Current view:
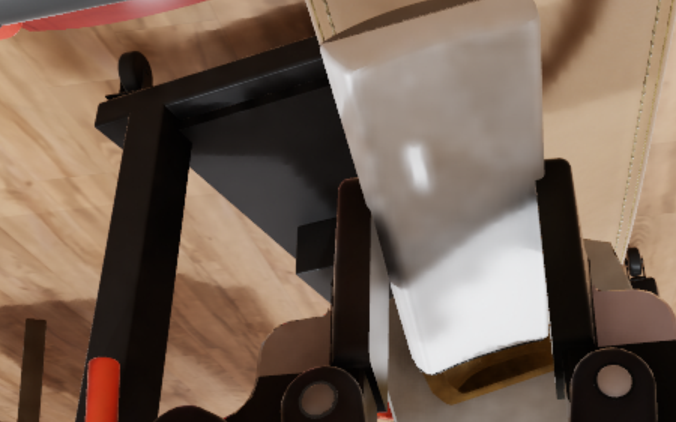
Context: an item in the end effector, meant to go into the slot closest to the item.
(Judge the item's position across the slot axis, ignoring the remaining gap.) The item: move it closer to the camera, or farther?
Farther
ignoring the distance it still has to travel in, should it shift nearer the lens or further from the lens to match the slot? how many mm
further from the lens, 0.9 mm
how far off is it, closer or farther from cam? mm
closer, 0.9 mm
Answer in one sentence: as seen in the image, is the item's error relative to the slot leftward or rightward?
Its error is leftward.
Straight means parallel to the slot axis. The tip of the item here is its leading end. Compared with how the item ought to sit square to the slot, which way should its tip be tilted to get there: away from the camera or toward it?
Away from the camera
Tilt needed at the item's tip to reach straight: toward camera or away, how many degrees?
Away, 8°
